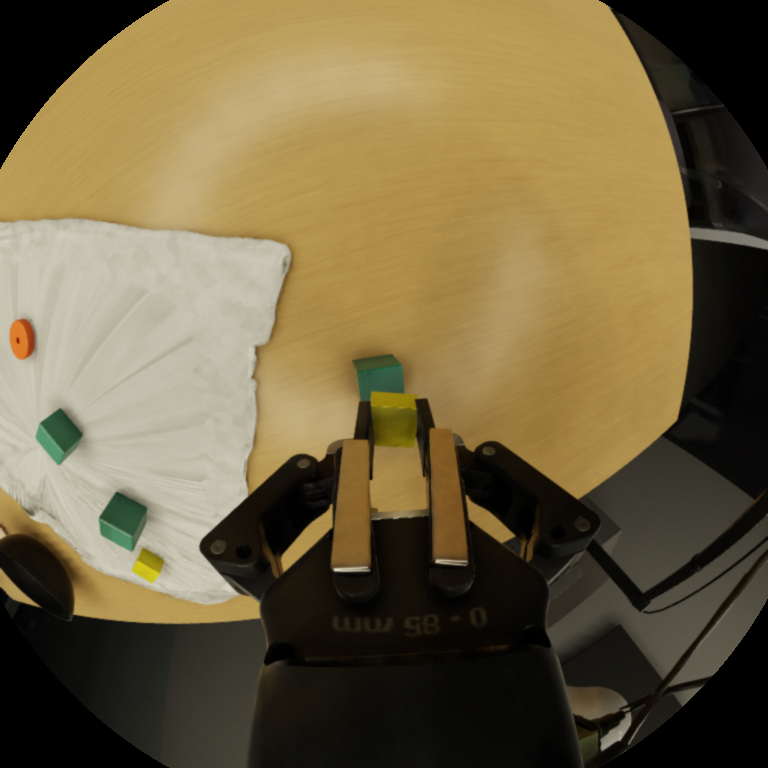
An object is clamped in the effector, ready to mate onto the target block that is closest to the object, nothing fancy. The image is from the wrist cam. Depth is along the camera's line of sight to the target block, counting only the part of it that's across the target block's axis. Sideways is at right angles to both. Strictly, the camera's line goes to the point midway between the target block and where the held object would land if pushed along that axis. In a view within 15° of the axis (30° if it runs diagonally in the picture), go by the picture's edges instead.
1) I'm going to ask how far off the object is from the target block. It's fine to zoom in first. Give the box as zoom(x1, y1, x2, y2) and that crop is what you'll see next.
zoom(330, 350, 450, 470)
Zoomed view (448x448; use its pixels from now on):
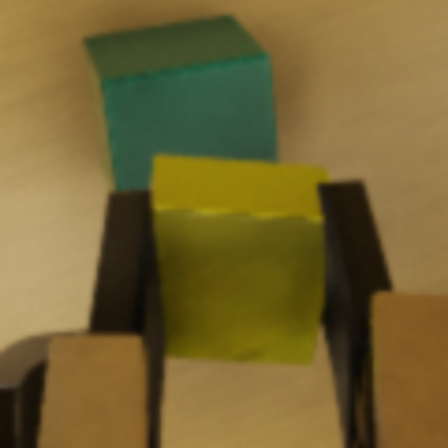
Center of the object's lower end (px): [231, 233]
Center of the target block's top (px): [195, 142]
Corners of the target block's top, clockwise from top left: [99, 80], [271, 52], [282, 199], [120, 229]
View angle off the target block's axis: 24°
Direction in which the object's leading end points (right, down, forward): [-0.03, -0.47, 0.88]
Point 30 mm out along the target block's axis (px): [236, 215]
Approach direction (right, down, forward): [-0.21, -0.35, 0.91]
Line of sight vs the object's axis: 33°
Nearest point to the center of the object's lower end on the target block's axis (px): [231, 206]
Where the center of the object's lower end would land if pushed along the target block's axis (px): [195, 166]
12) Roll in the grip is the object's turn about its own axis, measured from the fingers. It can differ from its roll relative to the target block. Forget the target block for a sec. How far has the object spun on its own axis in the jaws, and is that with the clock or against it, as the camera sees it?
10 degrees with the clock
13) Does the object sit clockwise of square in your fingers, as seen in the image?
Yes
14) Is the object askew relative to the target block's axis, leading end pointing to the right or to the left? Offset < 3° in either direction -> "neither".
Right
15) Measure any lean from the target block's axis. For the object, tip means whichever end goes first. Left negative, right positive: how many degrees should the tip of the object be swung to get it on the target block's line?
-13°
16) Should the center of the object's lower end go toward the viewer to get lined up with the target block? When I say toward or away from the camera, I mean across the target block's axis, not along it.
Yes
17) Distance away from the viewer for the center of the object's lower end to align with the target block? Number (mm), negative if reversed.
-4
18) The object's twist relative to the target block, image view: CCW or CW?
CW
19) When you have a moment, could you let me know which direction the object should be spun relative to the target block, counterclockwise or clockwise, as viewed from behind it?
Counterclockwise
